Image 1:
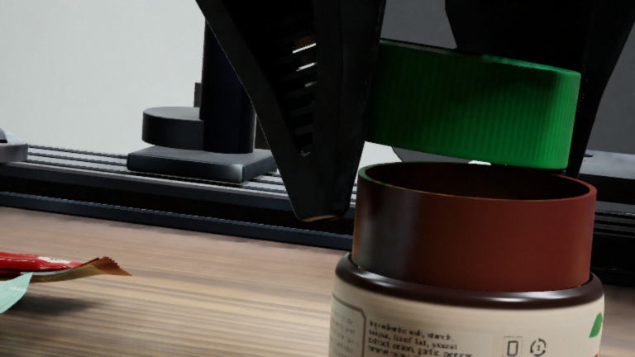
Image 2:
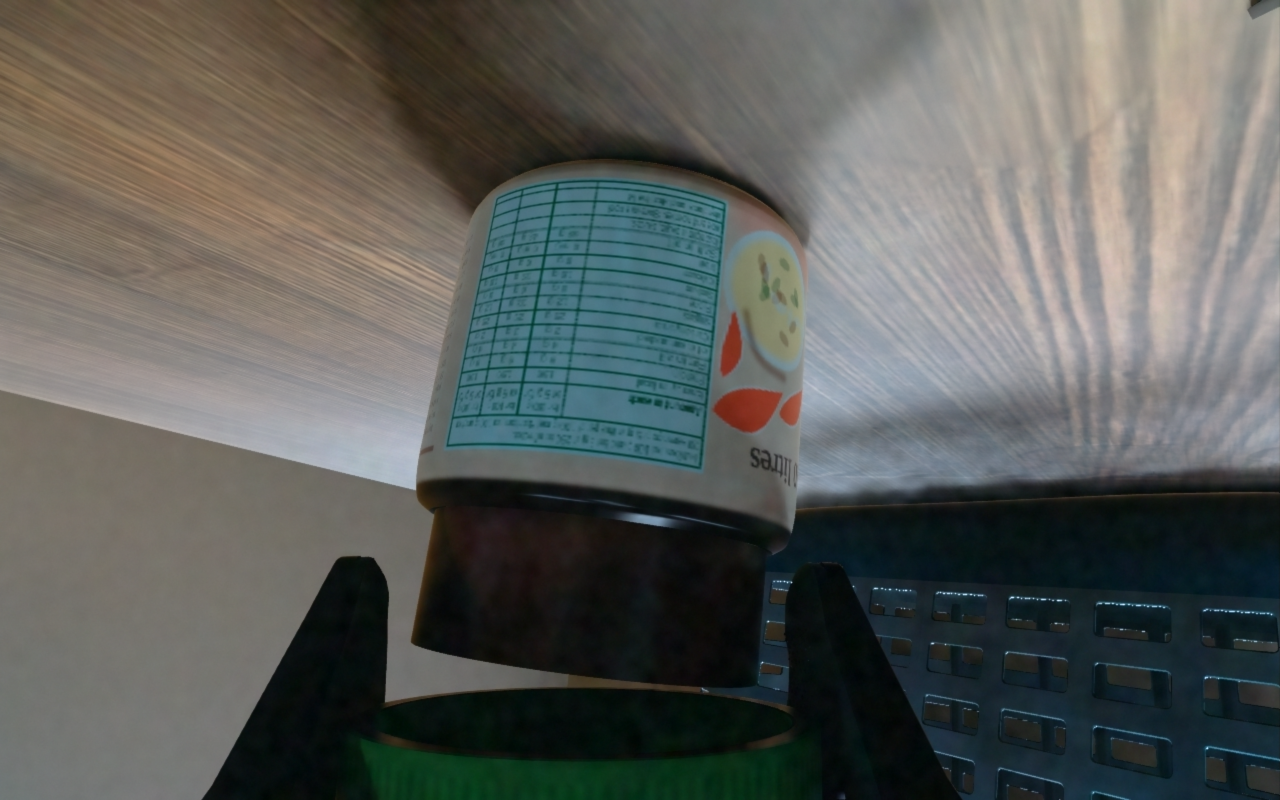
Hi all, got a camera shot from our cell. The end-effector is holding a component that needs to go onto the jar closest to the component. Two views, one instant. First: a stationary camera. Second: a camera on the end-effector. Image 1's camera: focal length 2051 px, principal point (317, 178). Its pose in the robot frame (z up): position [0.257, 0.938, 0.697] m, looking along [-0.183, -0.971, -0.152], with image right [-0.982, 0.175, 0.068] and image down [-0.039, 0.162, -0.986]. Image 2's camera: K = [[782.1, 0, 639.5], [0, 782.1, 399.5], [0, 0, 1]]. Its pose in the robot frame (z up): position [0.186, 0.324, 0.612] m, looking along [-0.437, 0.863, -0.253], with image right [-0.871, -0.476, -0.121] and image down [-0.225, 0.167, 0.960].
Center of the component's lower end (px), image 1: (434, 144)
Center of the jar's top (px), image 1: (476, 180)
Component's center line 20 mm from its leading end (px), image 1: (447, 67)
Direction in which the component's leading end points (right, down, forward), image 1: [-0.16, 0.98, 0.10]
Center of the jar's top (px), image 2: (584, 660)
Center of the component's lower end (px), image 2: (585, 712)
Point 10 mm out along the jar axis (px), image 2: (576, 721)
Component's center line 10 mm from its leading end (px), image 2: (583, 786)
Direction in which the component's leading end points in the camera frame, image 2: [0.01, -0.97, 0.24]
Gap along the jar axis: 6 mm
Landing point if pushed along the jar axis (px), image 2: (591, 670)
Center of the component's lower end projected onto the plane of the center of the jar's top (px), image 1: (432, 167)
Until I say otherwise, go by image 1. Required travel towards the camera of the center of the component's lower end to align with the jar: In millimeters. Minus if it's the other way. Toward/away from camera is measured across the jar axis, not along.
15
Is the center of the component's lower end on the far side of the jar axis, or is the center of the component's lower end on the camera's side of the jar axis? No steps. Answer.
Far side
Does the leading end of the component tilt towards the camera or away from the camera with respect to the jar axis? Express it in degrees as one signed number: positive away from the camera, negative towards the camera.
-4
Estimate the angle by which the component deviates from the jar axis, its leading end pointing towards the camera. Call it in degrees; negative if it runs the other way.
4
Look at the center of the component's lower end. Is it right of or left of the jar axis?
Left
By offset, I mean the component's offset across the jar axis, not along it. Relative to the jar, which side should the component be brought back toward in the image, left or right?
Right
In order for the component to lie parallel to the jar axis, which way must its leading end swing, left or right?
Right
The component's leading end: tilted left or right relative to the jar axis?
Left
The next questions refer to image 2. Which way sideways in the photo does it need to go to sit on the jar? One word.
left
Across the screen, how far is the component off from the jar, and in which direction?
1 mm to the right
